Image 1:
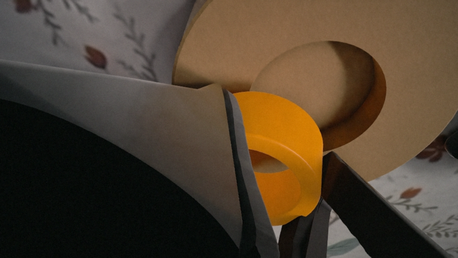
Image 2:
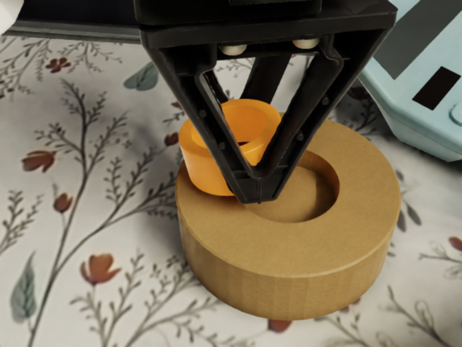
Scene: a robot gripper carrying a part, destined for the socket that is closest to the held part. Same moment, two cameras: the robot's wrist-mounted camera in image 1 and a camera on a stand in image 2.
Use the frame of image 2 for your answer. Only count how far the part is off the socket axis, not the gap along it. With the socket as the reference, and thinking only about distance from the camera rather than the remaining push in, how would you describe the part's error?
Further from the camera than the target
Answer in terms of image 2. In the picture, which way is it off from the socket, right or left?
left
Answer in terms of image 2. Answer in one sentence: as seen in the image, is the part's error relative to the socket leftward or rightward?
Its error is leftward.
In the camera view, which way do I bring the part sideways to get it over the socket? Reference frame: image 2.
To the right
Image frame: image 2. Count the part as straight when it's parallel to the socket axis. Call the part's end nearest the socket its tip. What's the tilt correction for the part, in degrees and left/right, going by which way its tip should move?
10° left
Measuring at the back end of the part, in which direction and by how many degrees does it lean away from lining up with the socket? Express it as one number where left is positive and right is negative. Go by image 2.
+10°
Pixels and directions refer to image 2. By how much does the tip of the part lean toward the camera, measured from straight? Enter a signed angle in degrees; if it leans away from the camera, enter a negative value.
7°
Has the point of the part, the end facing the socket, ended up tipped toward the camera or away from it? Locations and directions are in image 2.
Toward the camera
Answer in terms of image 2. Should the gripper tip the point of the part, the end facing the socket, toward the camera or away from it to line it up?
Away from it
